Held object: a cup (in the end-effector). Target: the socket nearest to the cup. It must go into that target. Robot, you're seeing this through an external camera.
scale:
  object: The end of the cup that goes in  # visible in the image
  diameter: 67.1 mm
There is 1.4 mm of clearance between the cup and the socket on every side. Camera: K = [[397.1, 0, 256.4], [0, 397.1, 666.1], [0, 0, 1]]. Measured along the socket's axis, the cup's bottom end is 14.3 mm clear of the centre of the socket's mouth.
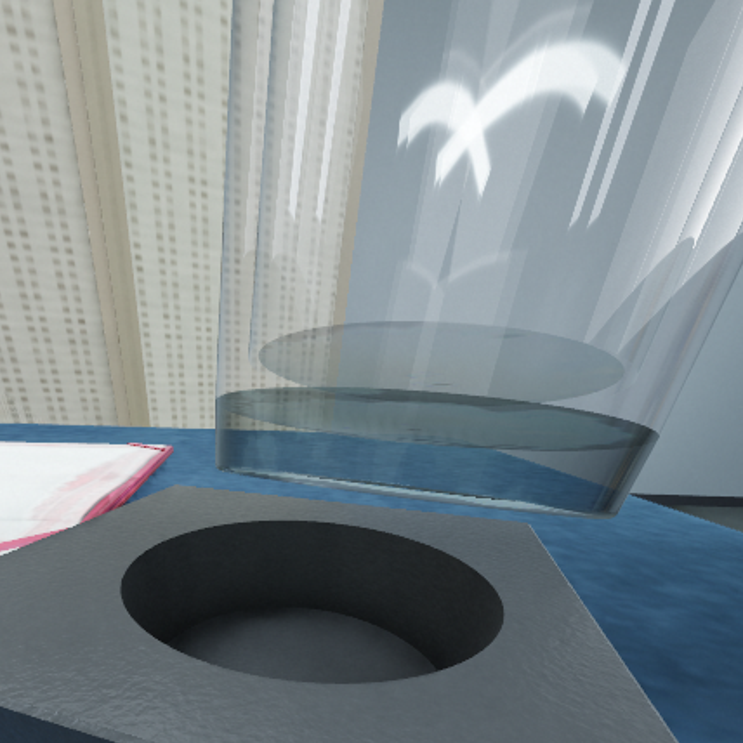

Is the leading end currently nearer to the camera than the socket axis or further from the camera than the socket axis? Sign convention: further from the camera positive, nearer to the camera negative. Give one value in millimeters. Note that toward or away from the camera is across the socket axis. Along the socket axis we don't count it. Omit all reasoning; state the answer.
9
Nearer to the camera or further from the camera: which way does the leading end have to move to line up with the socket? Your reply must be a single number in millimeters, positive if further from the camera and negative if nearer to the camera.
-9
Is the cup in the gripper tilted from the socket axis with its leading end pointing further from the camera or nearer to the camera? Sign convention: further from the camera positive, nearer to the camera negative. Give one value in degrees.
-10
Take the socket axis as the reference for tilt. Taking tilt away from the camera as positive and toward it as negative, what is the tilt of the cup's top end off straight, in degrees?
+10°
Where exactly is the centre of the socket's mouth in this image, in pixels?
(306, 572)
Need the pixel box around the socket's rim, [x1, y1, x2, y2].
[120, 520, 502, 683]
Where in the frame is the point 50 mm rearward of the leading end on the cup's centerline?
(495, 67)
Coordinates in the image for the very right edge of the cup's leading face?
(588, 514)
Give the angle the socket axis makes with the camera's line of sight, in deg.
68 degrees
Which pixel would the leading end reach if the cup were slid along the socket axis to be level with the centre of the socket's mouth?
(377, 564)
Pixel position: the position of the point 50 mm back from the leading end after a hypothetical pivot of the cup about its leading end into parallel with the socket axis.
(494, 10)
